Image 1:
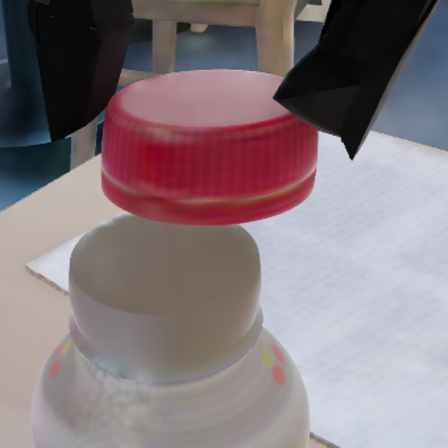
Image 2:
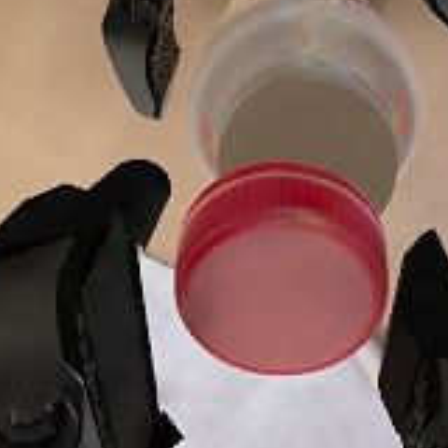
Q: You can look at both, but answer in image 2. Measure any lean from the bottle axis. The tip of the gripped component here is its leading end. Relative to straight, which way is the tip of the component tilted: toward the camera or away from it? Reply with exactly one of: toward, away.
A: toward
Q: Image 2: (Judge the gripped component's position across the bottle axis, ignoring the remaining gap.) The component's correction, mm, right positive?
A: 5.7 mm
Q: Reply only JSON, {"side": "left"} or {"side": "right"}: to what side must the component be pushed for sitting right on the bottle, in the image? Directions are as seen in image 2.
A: {"side": "right"}
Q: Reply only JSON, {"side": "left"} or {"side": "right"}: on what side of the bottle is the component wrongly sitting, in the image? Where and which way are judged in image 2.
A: {"side": "left"}
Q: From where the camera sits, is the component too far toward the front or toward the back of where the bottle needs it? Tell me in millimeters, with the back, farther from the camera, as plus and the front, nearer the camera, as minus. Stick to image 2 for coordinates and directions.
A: +13.8 mm
